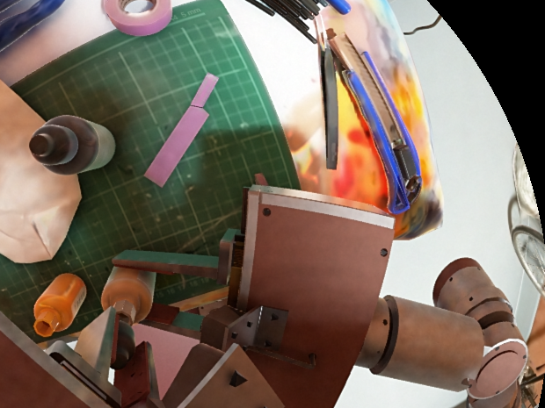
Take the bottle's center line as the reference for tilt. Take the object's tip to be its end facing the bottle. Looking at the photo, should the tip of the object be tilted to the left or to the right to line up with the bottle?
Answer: To the right.

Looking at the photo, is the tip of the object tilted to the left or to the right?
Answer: To the left.

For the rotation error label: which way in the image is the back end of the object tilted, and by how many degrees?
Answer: Right, 7°

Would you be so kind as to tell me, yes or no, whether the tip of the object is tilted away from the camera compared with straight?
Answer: Yes

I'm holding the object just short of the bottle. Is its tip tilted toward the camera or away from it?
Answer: Away from the camera.

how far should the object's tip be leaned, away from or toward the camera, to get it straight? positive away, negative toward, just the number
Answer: -10°
